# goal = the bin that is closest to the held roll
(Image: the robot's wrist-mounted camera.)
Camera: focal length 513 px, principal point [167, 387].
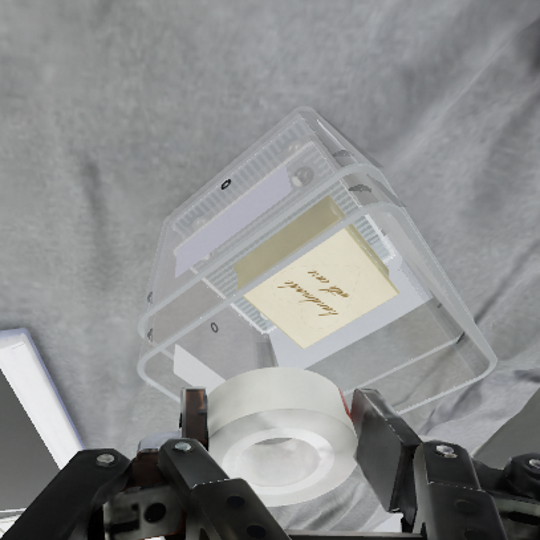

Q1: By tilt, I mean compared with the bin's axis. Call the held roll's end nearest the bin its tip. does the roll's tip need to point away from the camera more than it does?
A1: no

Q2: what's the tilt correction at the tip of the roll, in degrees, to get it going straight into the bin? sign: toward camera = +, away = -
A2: +6°

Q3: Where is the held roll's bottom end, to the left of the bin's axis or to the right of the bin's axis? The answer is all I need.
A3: Left

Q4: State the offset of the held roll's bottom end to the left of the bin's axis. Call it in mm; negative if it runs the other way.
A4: +21

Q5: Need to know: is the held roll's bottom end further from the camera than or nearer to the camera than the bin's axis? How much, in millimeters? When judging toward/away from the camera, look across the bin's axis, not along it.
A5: Further, 3 mm

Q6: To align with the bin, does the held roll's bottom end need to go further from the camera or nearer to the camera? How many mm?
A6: Nearer, 3 mm
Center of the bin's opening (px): [318, 368]
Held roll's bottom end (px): [270, 420]
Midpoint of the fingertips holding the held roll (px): [275, 413]
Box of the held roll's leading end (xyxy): [195, 366, 345, 464]
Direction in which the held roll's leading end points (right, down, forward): [0.01, -0.71, 0.71]
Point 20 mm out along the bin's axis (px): [330, 412]
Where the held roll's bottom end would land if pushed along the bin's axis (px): [263, 386]
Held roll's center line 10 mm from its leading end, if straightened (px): [274, 443]
